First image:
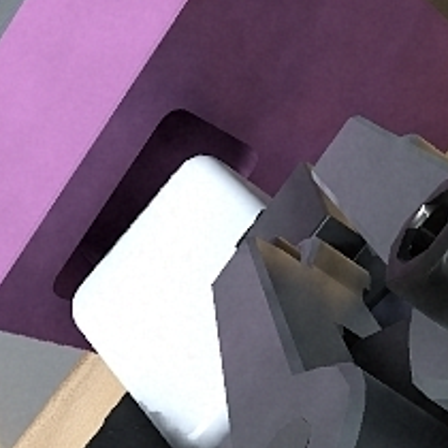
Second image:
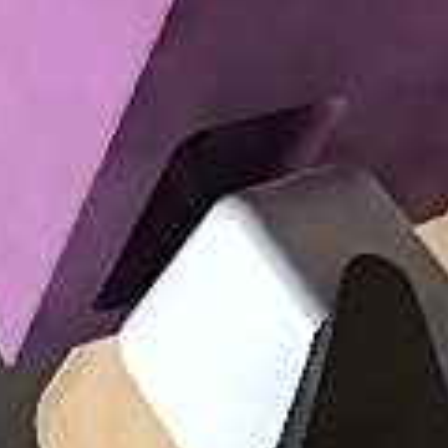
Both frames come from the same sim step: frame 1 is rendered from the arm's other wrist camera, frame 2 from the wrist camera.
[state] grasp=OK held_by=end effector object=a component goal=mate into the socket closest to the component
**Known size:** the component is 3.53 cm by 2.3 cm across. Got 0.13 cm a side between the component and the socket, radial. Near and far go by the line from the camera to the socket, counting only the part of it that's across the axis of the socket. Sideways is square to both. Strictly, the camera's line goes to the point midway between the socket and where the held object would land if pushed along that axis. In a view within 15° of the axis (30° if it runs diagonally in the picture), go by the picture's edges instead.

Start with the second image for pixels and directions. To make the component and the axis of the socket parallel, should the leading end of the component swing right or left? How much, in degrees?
Right, 1°
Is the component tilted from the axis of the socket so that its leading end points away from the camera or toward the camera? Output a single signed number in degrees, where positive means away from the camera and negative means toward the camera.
-4
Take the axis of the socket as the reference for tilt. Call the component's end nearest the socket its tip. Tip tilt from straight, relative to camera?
4° toward the camera.
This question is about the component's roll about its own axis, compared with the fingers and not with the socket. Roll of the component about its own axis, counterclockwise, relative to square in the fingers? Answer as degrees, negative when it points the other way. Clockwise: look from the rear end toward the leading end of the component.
-7
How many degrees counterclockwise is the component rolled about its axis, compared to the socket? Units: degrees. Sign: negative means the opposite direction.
-6
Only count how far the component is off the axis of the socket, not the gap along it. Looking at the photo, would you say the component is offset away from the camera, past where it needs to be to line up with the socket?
Yes
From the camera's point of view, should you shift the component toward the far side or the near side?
The near side
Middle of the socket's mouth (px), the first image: (159, 220)
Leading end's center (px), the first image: (162, 242)
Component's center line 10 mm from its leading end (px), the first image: (194, 278)
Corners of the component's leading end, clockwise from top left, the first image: (187, 146), (252, 192), (139, 327), (63, 296)
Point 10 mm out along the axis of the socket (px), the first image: (191, 252)
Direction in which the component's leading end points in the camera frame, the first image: [-0.58, -0.56, 0.60]
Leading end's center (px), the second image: (223, 244)
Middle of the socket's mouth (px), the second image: (216, 211)
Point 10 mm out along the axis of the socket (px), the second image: (259, 275)
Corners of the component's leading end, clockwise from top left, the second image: (216, 186), (345, 149), (229, 289), (107, 331)
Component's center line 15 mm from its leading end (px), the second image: (292, 341)
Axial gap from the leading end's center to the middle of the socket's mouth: 3.5 mm
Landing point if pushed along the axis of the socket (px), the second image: (209, 222)
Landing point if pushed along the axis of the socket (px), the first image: (151, 231)
